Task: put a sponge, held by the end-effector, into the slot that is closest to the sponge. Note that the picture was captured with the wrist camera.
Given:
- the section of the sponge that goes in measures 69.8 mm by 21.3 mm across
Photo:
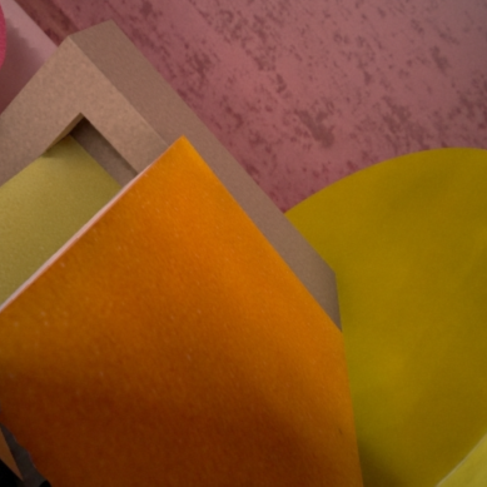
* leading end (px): (236, 258)
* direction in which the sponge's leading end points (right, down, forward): [0.22, -0.39, 0.90]
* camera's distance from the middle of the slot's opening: 16.0 cm

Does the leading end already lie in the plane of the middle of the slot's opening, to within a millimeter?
no
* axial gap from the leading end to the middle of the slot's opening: 20 mm
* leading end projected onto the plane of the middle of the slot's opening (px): (242, 225)

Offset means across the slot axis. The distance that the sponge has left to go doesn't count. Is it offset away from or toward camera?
Toward

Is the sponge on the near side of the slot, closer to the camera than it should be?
Yes

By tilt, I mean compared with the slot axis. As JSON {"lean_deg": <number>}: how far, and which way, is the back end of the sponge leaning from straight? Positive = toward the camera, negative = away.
{"lean_deg": 6}

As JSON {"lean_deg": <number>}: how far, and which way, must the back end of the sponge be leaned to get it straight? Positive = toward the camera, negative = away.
{"lean_deg": -6}

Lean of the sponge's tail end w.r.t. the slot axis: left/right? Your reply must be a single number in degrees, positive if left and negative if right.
+4

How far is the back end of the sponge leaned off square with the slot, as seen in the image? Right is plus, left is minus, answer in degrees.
-4°
